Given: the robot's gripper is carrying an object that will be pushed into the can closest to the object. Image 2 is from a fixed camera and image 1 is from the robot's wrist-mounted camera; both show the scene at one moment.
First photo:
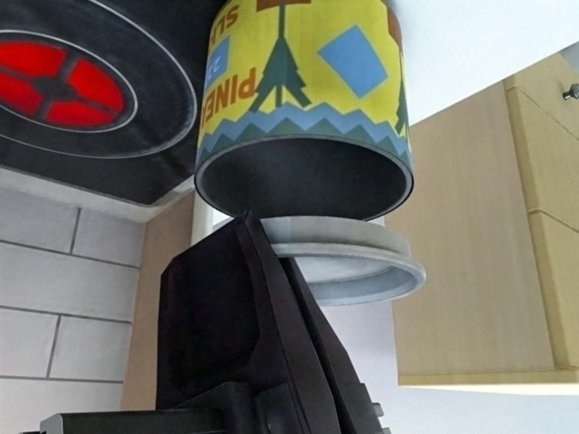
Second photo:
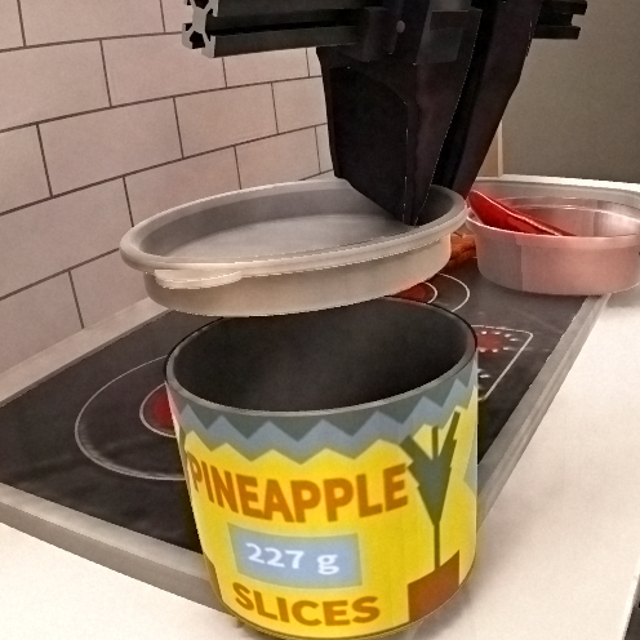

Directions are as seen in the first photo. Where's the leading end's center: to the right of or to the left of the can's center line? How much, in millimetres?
0.8 mm right

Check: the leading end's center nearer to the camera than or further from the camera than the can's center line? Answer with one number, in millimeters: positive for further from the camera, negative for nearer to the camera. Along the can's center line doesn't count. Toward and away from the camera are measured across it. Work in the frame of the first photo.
2.8

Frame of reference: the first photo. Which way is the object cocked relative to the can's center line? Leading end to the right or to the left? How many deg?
1.0° left
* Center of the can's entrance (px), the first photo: (303, 191)
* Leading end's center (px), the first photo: (304, 252)
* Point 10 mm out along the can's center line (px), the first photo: (302, 223)
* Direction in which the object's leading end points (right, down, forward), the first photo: [0.01, -0.93, 0.36]
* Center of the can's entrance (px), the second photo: (319, 343)
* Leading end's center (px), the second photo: (297, 261)
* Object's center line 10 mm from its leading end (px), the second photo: (291, 210)
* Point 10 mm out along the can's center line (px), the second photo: (314, 296)
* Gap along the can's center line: 17.6 mm
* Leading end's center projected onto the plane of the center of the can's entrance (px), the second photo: (305, 346)
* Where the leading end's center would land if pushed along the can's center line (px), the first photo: (305, 195)

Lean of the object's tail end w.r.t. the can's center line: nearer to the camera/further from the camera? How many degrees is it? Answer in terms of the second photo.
1.1° nearer
